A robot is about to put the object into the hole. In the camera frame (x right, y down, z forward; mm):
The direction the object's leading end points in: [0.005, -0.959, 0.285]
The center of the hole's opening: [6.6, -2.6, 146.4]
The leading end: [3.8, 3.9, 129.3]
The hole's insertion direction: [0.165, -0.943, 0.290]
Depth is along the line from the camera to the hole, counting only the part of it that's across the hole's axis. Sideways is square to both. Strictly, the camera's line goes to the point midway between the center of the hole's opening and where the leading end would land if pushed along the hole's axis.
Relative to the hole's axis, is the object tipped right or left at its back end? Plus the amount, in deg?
Right, 9°
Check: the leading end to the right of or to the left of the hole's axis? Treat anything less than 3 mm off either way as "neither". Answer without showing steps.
neither
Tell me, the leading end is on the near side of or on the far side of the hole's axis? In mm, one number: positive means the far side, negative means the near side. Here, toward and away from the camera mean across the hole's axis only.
-14.4
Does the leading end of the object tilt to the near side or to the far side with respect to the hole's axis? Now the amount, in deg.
0°
